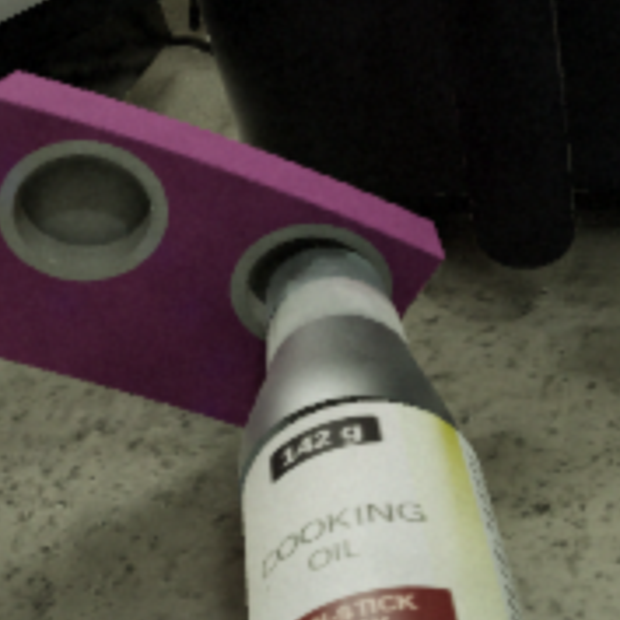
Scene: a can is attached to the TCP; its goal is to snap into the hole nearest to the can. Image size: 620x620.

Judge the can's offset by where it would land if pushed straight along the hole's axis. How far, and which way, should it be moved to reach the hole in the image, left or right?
3.7 mm left
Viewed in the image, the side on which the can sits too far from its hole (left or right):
Right
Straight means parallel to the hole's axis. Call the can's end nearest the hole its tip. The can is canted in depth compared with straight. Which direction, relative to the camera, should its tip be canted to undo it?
Toward the camera
